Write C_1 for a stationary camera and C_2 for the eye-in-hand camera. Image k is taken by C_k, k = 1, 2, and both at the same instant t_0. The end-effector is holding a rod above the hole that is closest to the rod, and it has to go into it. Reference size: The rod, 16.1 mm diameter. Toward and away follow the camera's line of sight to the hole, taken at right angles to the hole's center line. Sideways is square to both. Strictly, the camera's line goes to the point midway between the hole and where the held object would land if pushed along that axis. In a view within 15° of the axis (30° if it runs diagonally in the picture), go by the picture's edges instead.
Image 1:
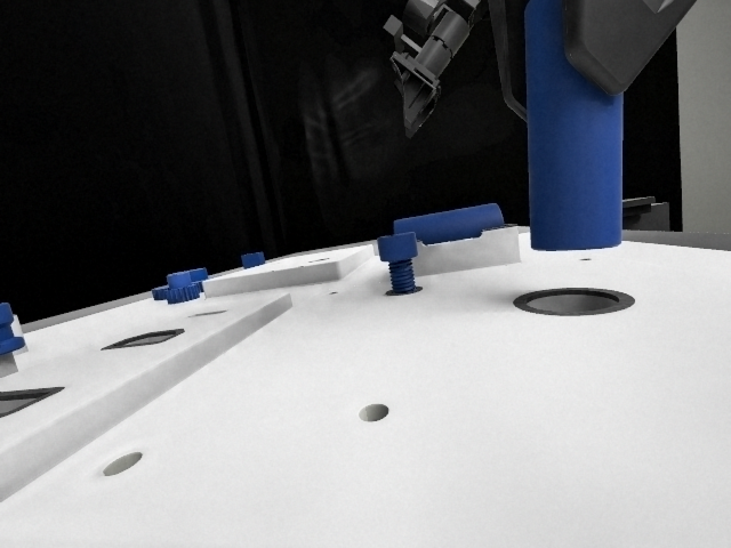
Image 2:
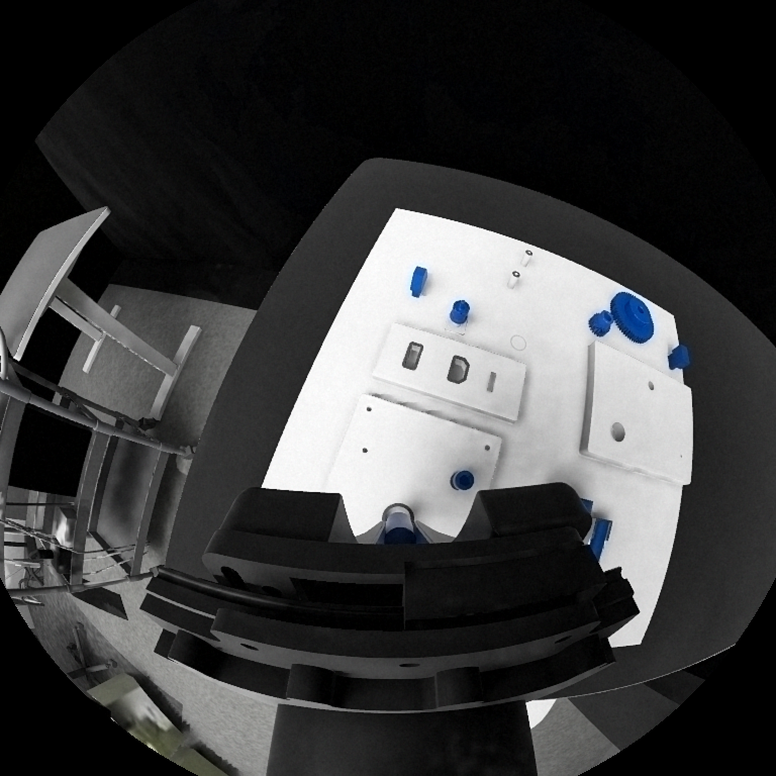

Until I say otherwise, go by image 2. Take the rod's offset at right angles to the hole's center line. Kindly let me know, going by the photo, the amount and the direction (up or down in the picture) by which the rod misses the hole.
Down, 2 mm

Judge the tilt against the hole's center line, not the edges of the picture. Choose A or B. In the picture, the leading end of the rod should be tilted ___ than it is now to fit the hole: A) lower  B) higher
A
